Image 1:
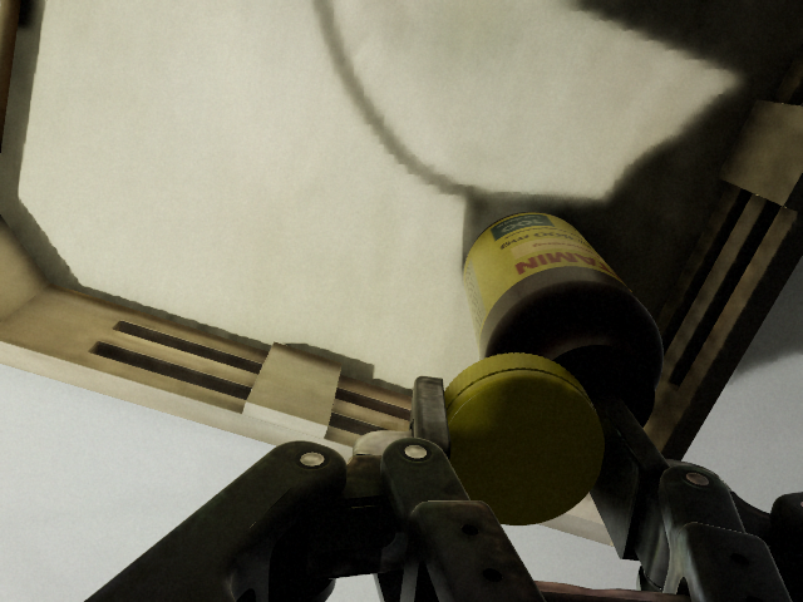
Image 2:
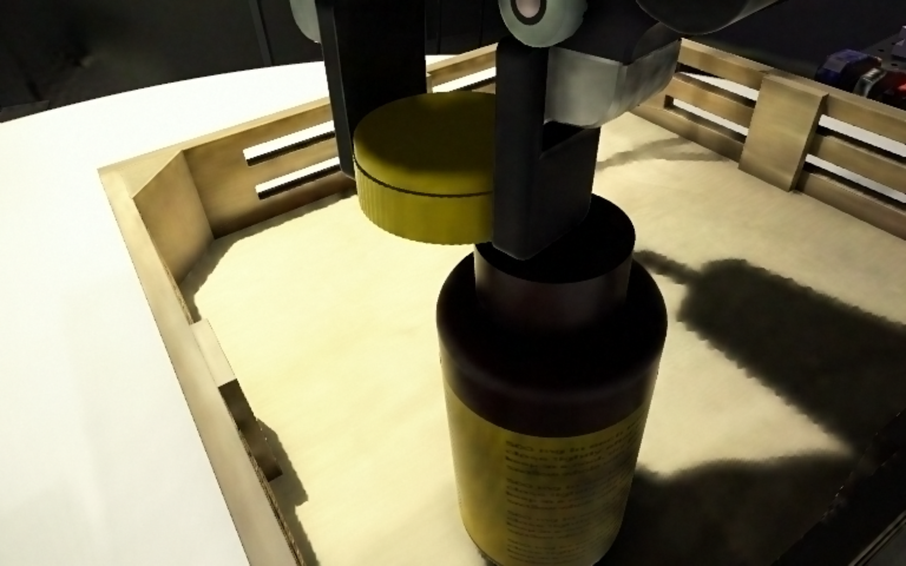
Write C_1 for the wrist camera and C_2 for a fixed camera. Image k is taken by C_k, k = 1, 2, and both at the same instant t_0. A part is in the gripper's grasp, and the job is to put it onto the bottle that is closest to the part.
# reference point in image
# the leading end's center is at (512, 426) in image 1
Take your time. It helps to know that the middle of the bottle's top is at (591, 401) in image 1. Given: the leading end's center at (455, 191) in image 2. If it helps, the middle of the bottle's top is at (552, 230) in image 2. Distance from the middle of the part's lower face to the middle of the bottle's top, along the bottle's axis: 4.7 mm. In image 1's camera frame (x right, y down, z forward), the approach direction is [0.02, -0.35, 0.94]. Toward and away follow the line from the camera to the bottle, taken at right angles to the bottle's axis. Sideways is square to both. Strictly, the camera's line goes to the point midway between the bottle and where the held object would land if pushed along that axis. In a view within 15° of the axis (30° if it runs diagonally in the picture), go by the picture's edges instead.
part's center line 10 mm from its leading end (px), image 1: (518, 445)
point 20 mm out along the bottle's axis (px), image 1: (613, 445)
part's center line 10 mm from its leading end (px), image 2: (454, 147)
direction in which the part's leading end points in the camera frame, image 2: [0.02, 0.79, 0.61]
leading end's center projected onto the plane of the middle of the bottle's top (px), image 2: (457, 210)
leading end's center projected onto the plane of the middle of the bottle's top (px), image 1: (510, 417)

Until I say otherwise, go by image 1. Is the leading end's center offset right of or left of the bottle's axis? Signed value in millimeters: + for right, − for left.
-21

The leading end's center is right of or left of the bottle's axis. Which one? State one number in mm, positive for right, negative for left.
-21

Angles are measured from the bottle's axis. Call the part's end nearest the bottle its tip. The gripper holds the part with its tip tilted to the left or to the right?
The tip is tilted to the left.

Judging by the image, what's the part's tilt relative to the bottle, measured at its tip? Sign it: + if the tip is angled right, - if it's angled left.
-2°

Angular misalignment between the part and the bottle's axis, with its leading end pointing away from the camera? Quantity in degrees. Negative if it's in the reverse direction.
+4

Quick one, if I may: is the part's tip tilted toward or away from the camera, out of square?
Away
